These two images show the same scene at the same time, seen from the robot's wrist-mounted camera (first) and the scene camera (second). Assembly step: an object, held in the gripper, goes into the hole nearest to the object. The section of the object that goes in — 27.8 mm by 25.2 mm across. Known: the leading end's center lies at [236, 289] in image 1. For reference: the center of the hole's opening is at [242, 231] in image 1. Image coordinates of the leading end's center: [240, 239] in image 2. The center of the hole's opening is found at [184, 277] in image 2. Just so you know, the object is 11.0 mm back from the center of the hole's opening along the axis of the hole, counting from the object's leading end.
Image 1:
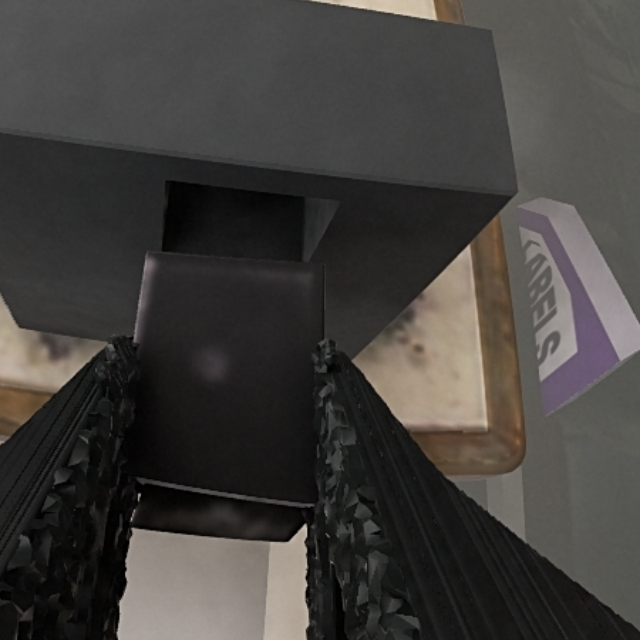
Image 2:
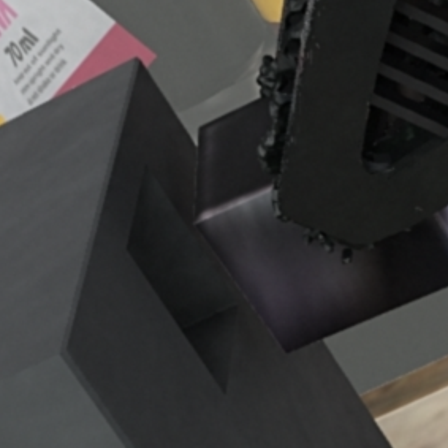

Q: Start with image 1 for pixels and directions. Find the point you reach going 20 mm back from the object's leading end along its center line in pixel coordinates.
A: [225, 417]
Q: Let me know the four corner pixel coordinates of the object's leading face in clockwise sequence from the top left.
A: [146, 248], [325, 262], [310, 321], [167, 310]
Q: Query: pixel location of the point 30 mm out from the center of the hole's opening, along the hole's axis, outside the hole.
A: [227, 413]
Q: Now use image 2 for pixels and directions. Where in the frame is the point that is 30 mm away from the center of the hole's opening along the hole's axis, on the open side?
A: [359, 197]
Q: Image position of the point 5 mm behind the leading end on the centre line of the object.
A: [270, 227]
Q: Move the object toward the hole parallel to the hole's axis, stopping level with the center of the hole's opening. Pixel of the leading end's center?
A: [178, 268]
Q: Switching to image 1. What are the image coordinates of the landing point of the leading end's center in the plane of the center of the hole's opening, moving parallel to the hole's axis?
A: [241, 226]
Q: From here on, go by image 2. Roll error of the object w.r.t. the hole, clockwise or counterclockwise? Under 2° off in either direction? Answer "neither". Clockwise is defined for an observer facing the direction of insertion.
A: counterclockwise
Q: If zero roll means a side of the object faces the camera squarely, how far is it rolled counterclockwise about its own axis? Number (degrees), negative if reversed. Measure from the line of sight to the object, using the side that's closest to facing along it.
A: 33
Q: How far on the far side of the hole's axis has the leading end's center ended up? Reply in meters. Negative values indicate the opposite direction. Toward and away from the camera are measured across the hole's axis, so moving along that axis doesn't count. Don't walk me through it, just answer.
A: -0.0011
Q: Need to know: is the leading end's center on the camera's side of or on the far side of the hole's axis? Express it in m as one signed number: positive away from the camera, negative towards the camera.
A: -0.0011
